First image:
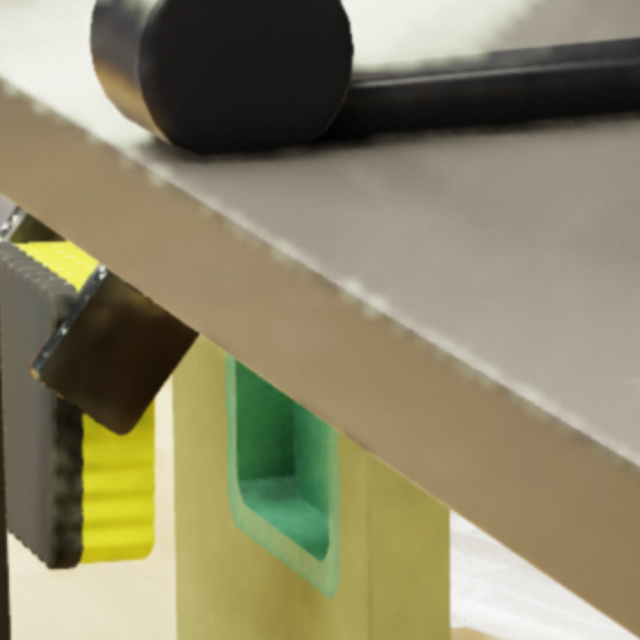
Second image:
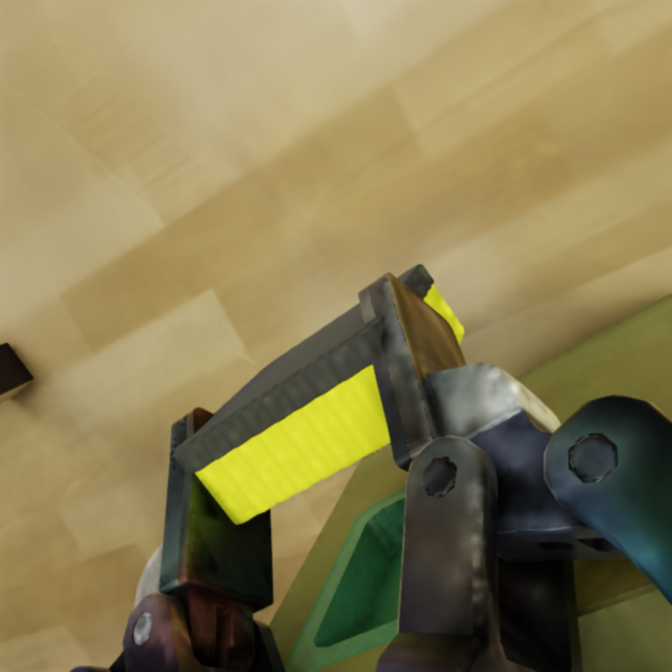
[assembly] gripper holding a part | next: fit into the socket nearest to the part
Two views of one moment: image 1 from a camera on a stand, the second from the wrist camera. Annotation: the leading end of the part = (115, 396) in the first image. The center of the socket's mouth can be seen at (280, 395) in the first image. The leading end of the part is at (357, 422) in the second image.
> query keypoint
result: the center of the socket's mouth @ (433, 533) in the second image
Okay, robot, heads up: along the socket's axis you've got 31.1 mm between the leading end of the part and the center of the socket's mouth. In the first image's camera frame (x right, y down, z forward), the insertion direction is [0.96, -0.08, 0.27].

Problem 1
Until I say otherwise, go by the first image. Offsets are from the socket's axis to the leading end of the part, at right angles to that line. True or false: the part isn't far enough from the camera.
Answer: False

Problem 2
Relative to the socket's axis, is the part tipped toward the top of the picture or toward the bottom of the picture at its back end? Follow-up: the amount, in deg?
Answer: 1.3° up
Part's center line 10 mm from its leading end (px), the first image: (63, 400)
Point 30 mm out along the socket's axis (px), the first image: (124, 409)
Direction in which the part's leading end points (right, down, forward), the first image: [0.96, -0.05, 0.28]
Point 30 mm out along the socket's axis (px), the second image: (357, 425)
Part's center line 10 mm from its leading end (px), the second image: (330, 385)
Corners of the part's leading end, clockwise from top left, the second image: (307, 423), (468, 327), (439, 419), (223, 535)
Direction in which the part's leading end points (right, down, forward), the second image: [0.58, 0.81, 0.09]
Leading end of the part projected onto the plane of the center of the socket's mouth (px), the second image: (438, 535)
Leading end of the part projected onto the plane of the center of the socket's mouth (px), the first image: (277, 382)
